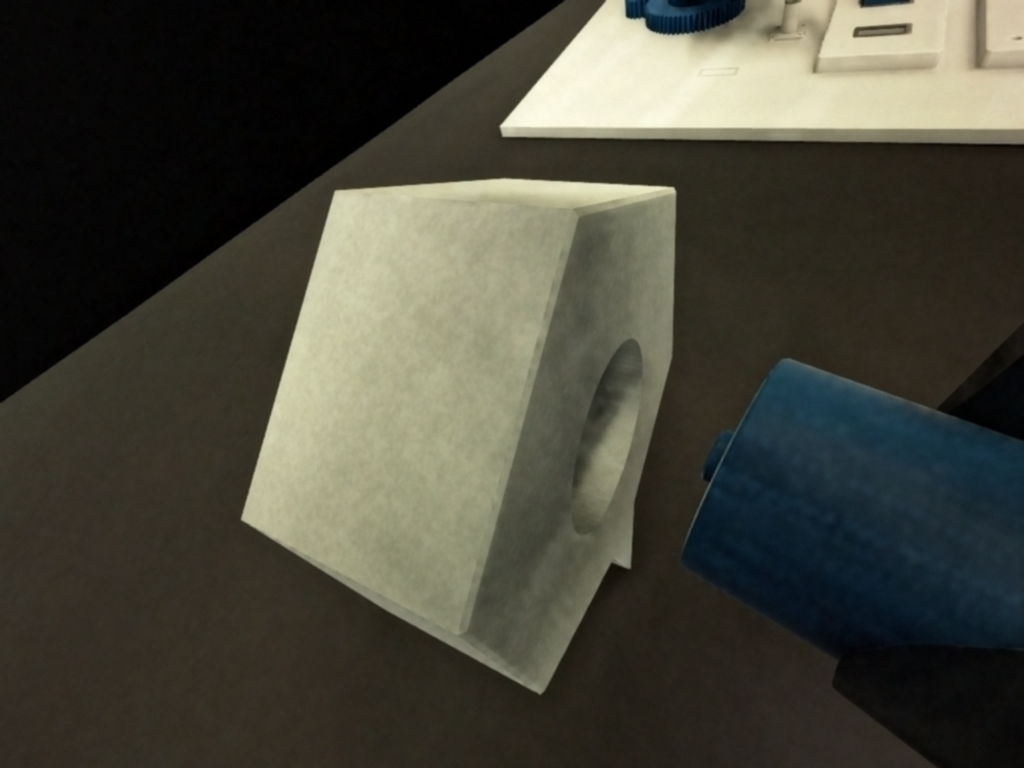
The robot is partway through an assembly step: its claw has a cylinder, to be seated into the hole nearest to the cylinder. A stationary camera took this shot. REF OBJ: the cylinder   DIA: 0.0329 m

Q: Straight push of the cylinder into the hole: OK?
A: No. Swing the cylinder's rear end 11° up in the image and 3° farther from the camera, pivoting on its leading end. Shift the cylinder 1.9 mm down in the image and 5.6 mm farther from the camera. Then push it straight in.
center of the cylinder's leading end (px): [712, 453]
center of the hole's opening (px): [611, 437]
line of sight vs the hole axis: 76°
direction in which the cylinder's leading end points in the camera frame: [-0.78, -0.39, 0.48]
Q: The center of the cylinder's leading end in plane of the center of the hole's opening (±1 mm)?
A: no
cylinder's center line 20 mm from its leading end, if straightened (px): [873, 497]
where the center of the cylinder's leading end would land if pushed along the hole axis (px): [606, 424]
